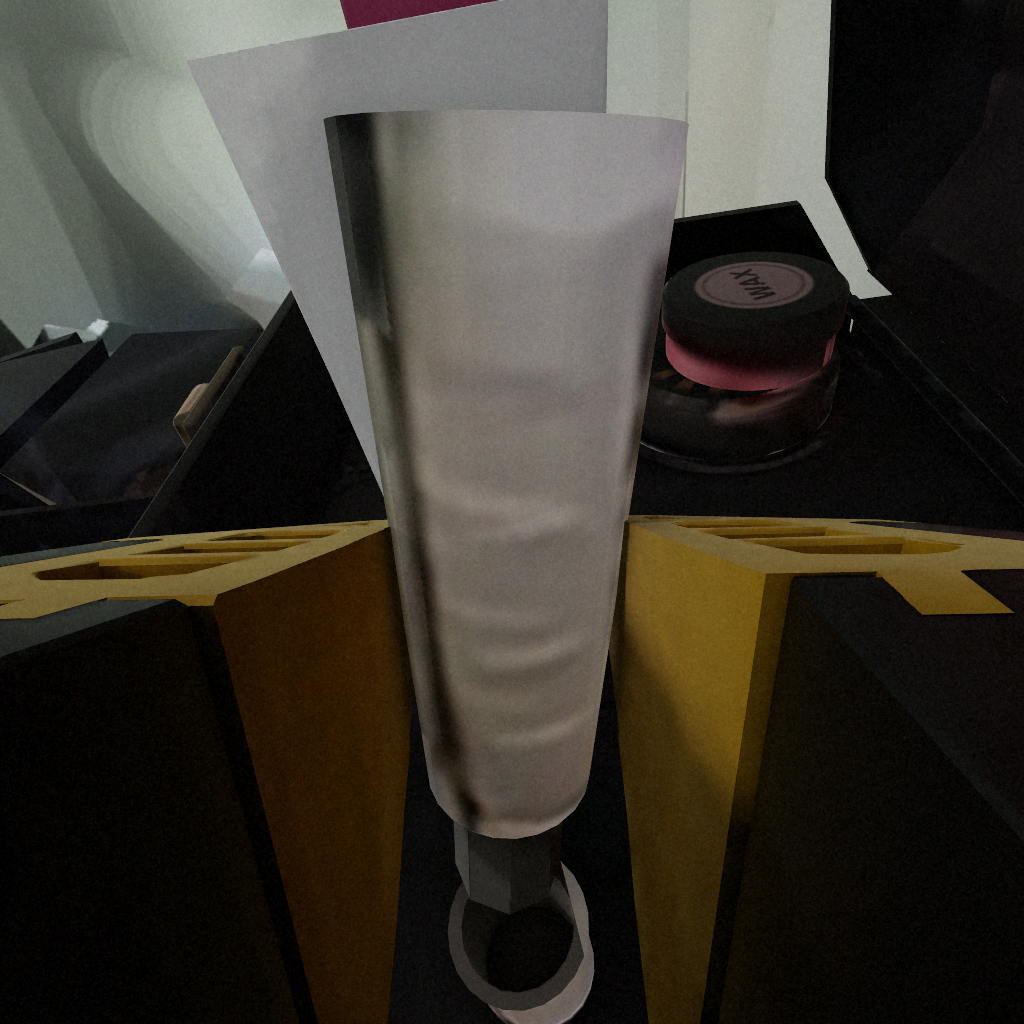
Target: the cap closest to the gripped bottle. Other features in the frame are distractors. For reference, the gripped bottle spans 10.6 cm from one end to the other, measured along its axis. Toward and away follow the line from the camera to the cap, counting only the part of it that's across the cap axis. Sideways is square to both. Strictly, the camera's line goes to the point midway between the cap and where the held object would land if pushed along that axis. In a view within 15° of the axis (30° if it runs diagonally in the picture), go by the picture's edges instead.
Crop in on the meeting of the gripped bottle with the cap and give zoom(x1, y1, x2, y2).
zoom(200, 480, 710, 990)
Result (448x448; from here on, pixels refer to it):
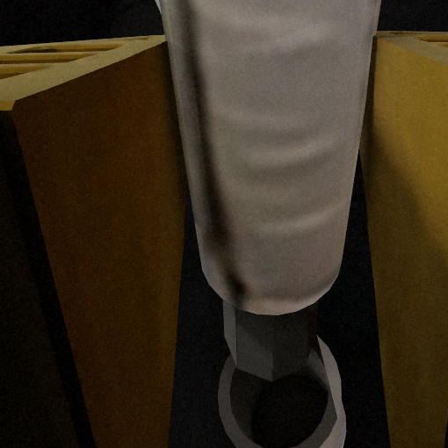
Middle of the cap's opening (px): (278, 388)
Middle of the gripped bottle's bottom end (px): (270, 335)
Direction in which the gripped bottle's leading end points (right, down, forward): [0.00, 0.88, 0.47]
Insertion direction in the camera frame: [0.15, 0.74, 0.65]
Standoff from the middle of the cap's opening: 7 mm
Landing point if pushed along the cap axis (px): (275, 347)
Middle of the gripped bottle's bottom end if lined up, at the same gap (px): (273, 377)

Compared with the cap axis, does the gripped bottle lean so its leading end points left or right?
Left

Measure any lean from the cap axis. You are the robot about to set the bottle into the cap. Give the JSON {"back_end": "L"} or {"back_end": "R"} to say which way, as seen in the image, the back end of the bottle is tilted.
{"back_end": "R"}

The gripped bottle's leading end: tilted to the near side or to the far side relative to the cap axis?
Near side

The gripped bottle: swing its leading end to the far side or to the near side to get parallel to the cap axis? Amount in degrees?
Far side, 9.1°

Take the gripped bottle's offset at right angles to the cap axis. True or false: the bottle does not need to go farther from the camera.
True

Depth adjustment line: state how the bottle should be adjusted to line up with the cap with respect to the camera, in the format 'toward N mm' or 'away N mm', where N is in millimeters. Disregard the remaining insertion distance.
toward 7 mm
